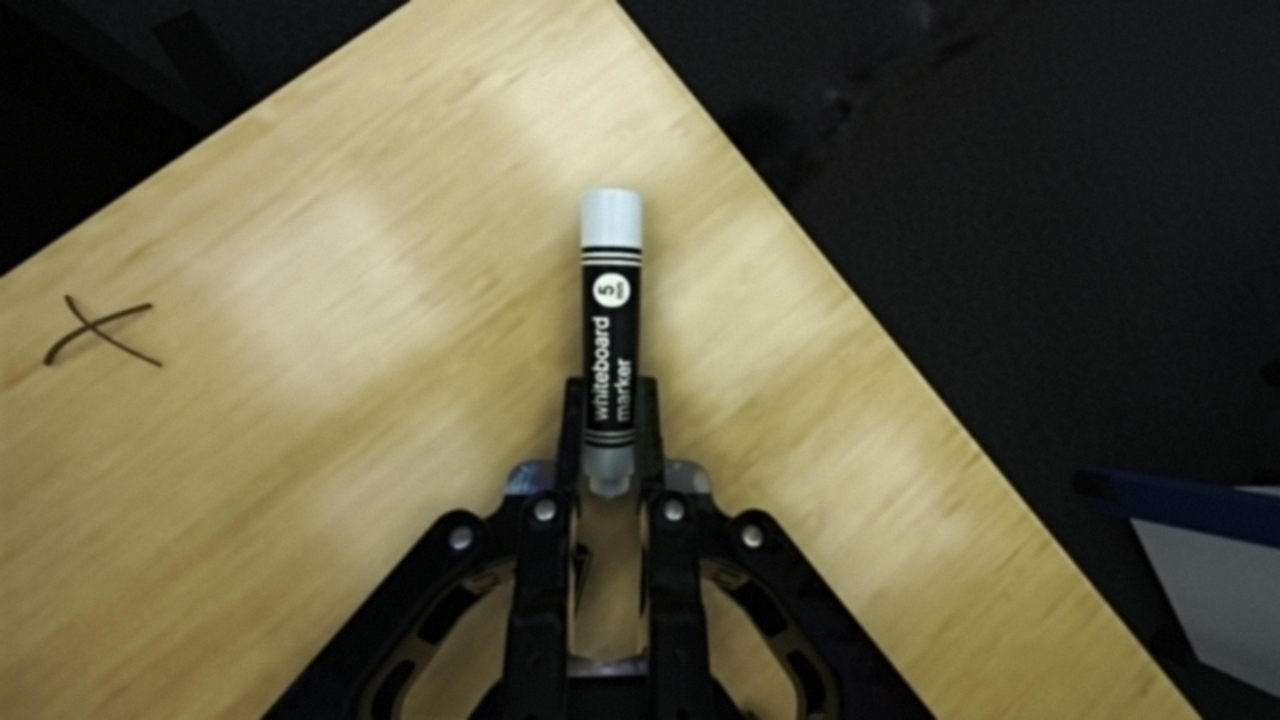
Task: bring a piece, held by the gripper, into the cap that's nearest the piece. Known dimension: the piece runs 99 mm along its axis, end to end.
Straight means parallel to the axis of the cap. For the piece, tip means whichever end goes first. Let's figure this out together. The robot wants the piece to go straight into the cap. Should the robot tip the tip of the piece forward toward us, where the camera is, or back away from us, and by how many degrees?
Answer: Forward toward us, 13 degrees.

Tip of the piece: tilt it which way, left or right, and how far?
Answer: 14° to the left

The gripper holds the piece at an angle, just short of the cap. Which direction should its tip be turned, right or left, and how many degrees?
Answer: Left, 14 degrees

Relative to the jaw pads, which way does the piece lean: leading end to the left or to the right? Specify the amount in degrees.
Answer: 1 degree right
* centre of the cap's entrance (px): (569, 547)
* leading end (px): (609, 499)
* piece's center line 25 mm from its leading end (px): (610, 428)
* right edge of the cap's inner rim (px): (589, 552)
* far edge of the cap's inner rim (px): (571, 540)
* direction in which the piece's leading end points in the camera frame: [-0.02, 0.99, 0.15]

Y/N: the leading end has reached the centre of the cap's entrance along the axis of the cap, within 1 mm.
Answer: no
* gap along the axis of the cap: 18.4 mm
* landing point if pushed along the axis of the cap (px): (595, 552)
